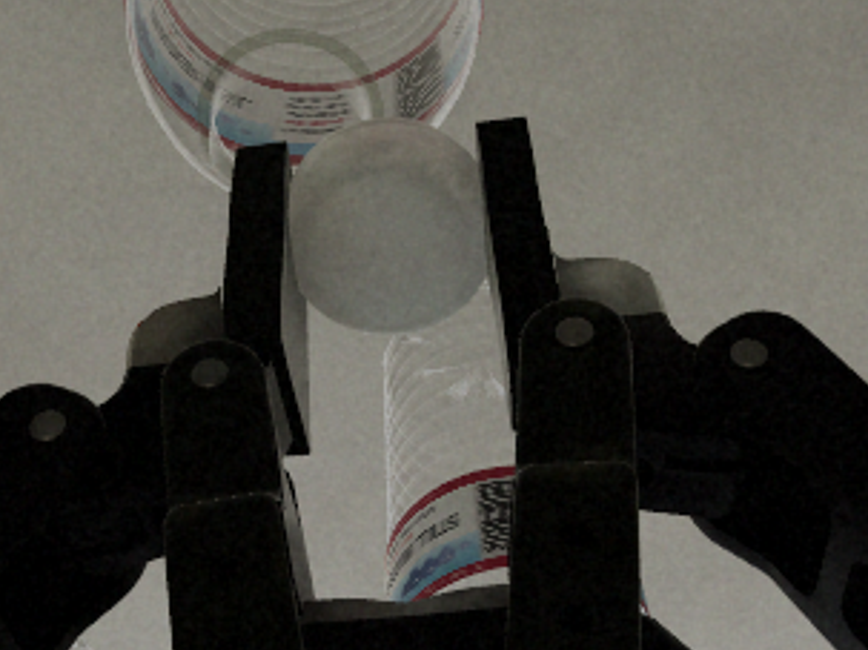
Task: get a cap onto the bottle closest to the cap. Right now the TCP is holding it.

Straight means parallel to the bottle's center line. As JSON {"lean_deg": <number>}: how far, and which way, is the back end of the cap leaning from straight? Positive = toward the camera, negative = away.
{"lean_deg": 6}

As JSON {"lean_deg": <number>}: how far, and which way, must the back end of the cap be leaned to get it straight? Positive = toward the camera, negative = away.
{"lean_deg": -6}

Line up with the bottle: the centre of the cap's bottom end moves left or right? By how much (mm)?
14.0 mm left

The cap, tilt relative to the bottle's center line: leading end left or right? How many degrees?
1° right

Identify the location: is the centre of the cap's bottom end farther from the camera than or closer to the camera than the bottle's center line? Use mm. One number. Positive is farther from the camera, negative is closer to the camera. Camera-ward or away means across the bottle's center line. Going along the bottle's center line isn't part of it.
5.9
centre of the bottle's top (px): (288, 148)
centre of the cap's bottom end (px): (388, 213)
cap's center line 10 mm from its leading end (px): (389, 242)
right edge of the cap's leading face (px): (491, 214)
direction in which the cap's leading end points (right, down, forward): [0.03, -0.29, 0.96]
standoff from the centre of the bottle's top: 8.2 mm
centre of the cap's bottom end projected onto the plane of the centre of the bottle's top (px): (386, 185)
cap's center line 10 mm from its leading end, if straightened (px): (390, 249)
